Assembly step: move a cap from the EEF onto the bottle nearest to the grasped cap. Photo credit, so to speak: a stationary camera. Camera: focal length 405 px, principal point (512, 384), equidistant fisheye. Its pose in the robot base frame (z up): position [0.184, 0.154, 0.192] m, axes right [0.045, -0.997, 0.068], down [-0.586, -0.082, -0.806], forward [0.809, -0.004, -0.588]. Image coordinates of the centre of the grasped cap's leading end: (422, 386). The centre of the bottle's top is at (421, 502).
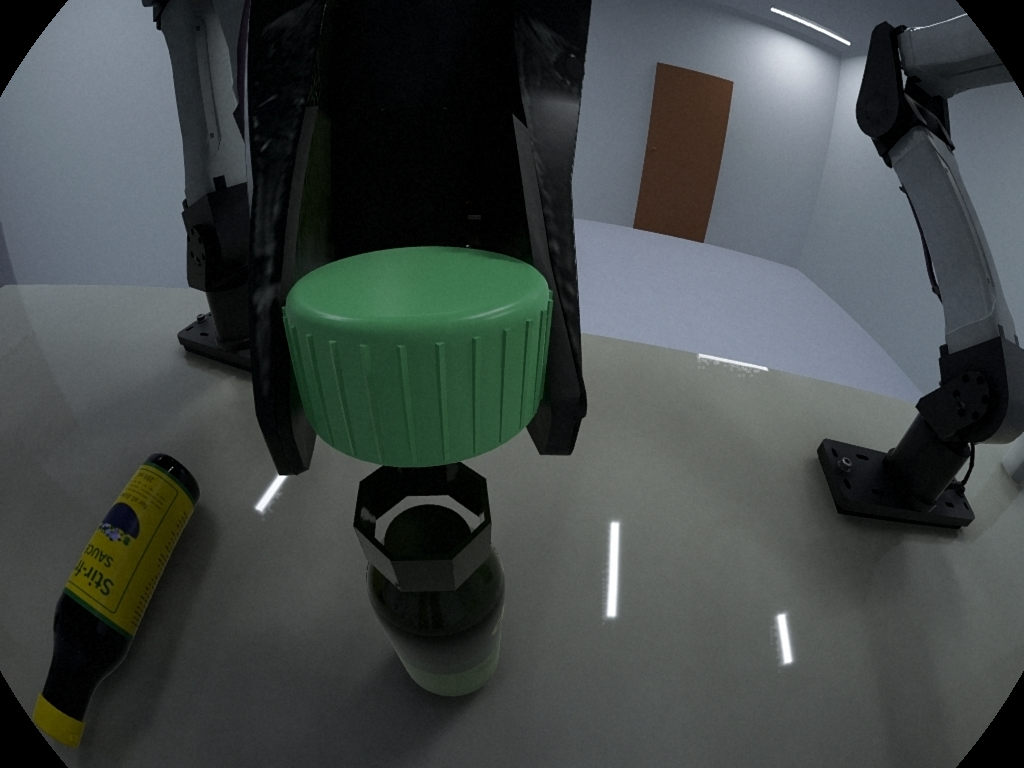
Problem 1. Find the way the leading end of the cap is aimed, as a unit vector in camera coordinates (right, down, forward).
[-0.05, 0.85, 0.53]
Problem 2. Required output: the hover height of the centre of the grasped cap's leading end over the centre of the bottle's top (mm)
33.3 mm
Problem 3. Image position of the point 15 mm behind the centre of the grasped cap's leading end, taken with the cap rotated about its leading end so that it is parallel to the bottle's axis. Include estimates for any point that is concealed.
(416, 296)
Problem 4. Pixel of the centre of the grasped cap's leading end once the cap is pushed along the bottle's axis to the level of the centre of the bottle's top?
(435, 514)
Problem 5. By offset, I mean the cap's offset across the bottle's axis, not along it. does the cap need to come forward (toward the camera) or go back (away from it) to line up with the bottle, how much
back, 3.6 mm
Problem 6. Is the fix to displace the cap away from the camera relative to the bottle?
Yes
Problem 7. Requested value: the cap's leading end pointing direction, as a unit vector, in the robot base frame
[-0.07, -0.02, -1.00]
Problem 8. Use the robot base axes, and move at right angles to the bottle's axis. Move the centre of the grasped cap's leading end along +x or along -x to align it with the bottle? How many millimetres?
+x, 2.7 mm
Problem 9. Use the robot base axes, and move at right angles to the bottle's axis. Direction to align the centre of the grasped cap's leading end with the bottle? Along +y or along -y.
+y
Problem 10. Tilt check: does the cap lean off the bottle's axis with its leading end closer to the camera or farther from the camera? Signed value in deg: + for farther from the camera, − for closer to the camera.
-4.2
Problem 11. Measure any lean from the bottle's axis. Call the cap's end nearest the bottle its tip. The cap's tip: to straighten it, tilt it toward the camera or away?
Away, by 4.2°.
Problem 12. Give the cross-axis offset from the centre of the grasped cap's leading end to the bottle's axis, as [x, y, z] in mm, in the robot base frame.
[2.7, 3.5, 0.0]
